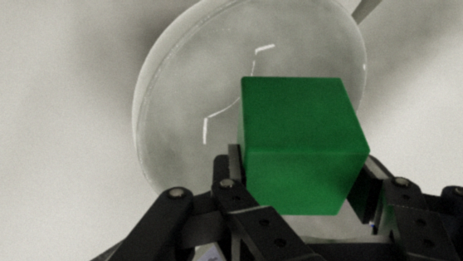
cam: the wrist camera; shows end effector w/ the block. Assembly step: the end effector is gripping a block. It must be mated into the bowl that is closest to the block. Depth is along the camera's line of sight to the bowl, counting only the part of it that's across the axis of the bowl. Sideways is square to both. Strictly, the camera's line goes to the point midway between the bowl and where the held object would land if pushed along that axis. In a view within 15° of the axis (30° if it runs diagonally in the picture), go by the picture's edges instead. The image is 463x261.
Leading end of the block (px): x=283, y=113
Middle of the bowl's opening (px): x=262, y=124
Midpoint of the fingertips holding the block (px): x=286, y=161
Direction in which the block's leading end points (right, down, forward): [0.01, -0.74, 0.67]
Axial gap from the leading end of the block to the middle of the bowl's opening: 15 mm
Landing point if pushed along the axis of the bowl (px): x=270, y=100
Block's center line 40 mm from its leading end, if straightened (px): x=330, y=157
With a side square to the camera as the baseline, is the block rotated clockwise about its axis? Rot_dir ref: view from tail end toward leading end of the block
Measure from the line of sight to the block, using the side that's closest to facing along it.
Yes
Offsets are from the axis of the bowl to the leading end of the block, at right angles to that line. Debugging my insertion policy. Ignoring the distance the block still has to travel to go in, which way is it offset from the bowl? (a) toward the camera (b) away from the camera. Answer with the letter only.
a
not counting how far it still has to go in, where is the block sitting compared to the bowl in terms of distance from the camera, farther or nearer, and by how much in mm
nearer, 10 mm
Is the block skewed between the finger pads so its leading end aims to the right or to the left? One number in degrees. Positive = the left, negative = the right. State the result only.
-1
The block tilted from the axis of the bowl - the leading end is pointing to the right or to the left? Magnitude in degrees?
Right, 23°
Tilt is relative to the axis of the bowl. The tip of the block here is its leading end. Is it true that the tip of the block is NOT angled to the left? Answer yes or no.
yes
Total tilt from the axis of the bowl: 25°
